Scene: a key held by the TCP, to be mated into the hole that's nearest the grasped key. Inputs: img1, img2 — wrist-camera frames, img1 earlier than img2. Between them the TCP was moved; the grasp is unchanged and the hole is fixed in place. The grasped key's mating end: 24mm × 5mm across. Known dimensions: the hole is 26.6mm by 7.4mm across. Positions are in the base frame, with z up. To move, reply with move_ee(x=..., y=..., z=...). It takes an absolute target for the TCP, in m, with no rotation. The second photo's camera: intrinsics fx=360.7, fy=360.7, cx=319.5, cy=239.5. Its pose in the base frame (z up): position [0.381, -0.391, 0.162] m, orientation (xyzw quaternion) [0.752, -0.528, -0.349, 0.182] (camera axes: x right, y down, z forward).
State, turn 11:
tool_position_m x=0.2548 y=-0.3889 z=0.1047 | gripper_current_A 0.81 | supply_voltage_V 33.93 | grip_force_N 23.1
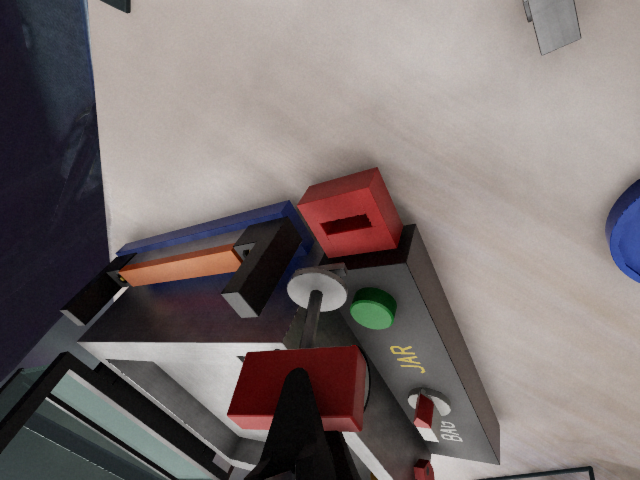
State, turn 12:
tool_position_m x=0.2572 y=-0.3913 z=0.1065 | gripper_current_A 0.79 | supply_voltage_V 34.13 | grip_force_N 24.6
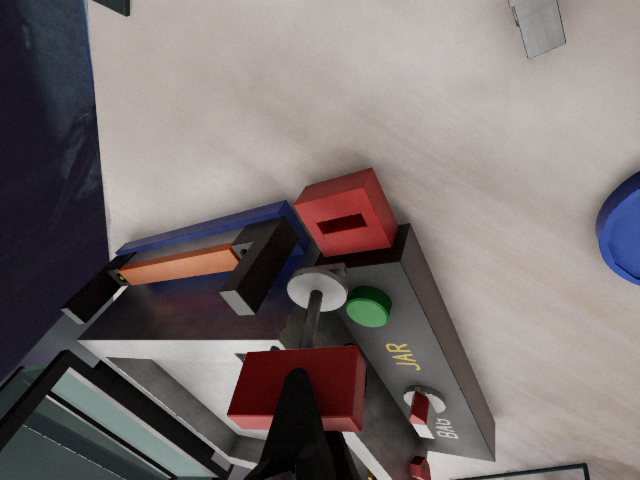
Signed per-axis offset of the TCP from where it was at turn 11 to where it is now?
x=0.0024 y=-0.0024 z=0.0018

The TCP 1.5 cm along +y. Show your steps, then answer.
Now at x=0.2572 y=-0.3913 z=0.1065
Move by x=0.0000 y=0.0150 z=0.0000
x: 0.2572 + 0.0000 = 0.2572
y: -0.3913 + 0.0150 = -0.3763
z: 0.1065 + 0.0000 = 0.1065
Answer: move_ee(x=0.2572, y=-0.3763, z=0.1065)
